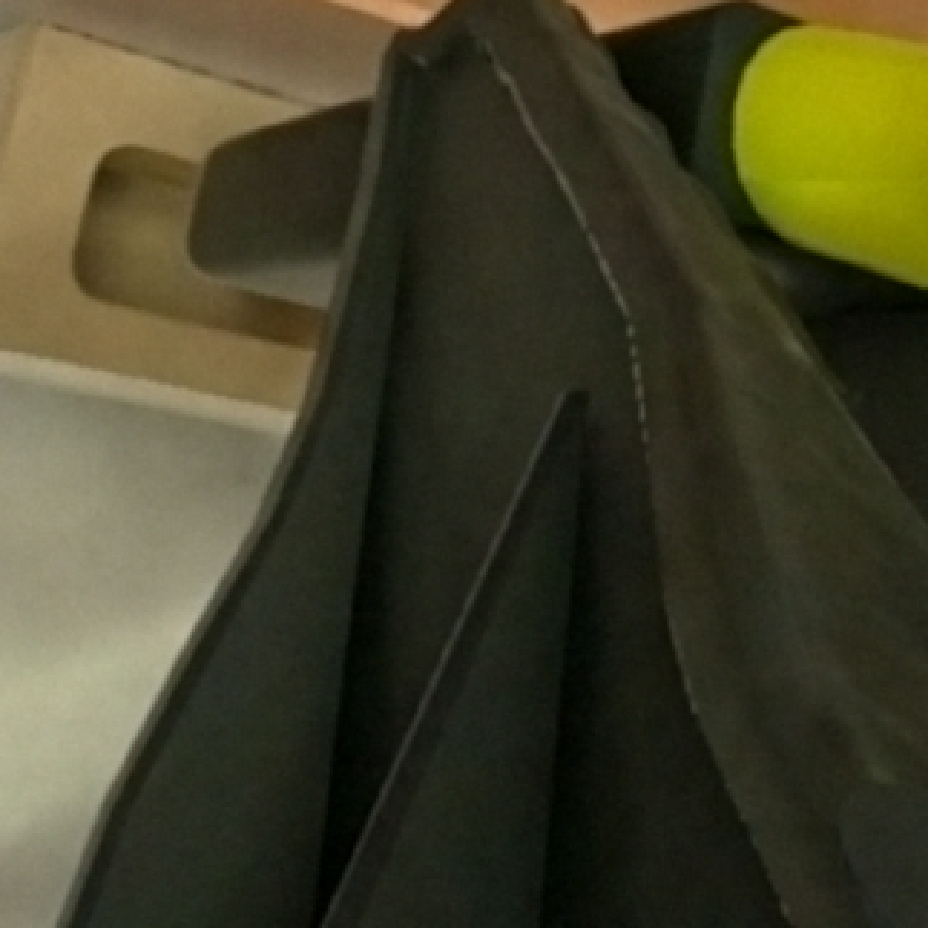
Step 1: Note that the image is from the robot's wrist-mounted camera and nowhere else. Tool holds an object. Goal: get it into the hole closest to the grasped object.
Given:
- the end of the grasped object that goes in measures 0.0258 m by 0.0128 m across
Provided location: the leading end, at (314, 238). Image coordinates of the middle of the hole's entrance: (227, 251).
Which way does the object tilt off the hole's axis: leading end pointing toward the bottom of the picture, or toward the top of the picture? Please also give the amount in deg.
1 degree down
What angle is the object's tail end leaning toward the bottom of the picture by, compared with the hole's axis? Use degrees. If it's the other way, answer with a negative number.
-1
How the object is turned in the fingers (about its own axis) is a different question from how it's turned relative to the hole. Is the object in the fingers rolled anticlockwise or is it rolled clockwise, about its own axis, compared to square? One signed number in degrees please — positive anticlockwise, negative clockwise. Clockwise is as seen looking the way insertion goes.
-1
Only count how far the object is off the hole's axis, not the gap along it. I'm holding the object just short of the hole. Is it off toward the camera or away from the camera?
It's off away from the camera.
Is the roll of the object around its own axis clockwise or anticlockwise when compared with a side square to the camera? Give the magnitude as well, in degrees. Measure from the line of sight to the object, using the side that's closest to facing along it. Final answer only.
22 degrees clockwise
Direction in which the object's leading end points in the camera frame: [-0.65, 0.11, 0.75]
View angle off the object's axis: 26 degrees
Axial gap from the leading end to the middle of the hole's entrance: 1.20 cm
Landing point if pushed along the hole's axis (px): (254, 244)
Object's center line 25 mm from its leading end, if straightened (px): (459, 222)
